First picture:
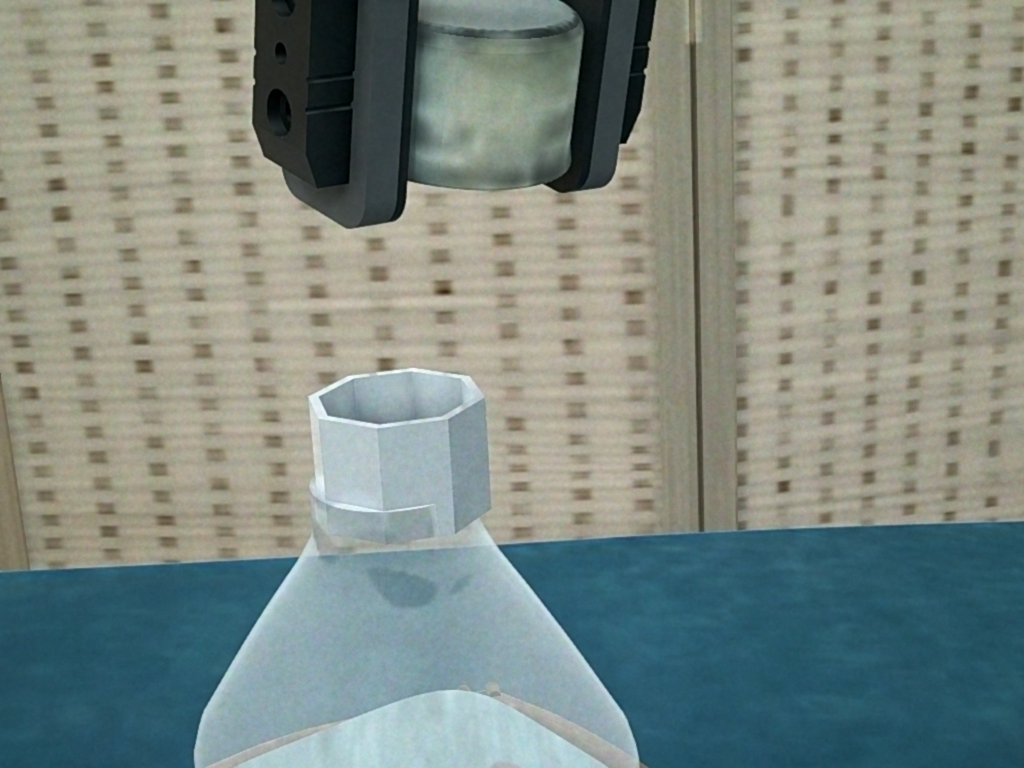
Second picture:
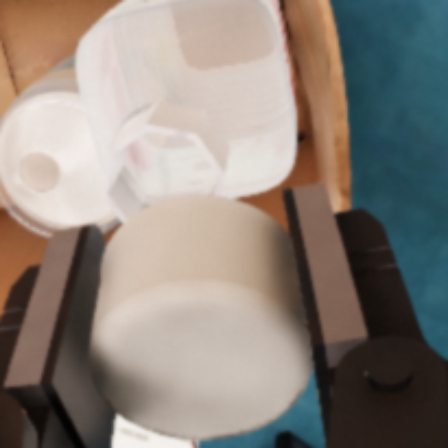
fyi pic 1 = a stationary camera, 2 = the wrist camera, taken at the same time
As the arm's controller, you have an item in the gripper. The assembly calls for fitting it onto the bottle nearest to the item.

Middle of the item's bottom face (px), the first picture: (457, 151)
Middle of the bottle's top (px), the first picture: (396, 396)
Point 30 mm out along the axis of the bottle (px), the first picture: (381, 197)
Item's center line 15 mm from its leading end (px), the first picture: (467, 48)
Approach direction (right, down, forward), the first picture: [0.05, 0.94, 0.33]
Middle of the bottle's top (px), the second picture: (161, 185)
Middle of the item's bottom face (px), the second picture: (201, 279)
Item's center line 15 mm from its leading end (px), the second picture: (200, 345)
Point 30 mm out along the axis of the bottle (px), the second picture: (135, 253)
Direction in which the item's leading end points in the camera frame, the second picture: [0.04, -0.60, 0.80]
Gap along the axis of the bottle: 35.2 mm
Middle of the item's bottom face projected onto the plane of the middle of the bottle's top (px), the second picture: (218, 192)
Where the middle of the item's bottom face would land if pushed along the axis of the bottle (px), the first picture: (472, 384)
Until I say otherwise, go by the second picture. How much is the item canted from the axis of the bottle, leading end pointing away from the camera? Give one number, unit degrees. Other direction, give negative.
-8.2
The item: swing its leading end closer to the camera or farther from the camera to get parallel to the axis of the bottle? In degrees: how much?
8.2° farther
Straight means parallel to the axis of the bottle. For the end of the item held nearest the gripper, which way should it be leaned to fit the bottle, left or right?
left
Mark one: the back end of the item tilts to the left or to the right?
right
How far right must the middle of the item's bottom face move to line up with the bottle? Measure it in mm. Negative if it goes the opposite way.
-11.5
